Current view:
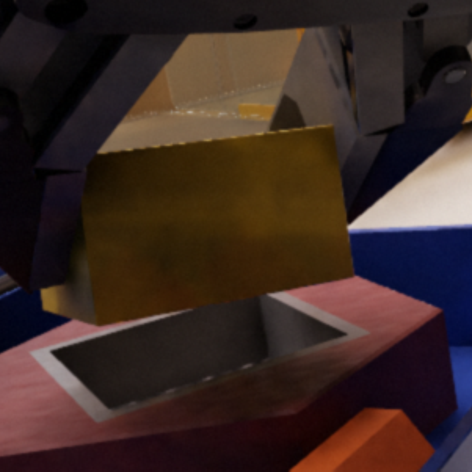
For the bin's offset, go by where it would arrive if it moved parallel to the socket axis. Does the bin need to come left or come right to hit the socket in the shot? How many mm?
Left, 1.6 mm

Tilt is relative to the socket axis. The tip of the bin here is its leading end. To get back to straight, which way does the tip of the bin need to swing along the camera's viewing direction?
Away from the camera

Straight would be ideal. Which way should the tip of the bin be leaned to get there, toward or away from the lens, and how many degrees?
Away from the lens, 10°

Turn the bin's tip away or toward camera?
away

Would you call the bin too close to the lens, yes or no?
Yes

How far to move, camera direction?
23.0 mm away from the camera.

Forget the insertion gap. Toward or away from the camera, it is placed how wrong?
Too much toward the camera

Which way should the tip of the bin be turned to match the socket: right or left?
Right

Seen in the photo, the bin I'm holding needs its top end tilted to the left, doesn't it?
Yes
